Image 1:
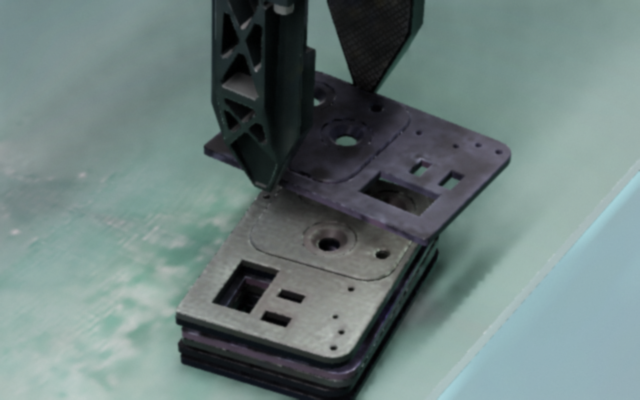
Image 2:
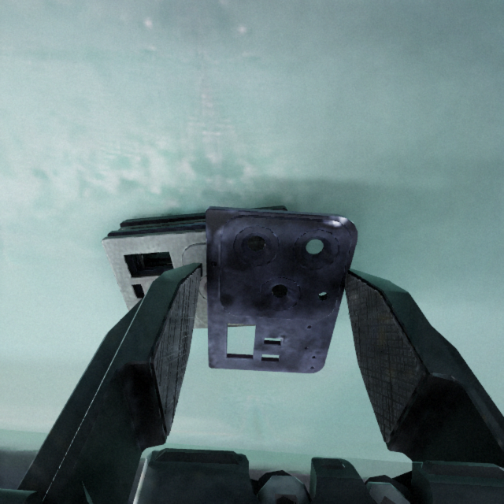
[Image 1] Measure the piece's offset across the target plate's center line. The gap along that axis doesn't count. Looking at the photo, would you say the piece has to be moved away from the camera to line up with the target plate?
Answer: No
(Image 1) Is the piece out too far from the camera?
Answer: Yes
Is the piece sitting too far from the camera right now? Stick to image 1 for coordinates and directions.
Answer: Yes
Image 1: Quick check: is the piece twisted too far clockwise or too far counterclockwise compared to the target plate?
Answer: clockwise
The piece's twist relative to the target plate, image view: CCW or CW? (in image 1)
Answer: CW
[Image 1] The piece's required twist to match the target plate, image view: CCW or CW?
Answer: CCW
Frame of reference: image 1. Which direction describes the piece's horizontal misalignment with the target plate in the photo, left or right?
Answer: Right
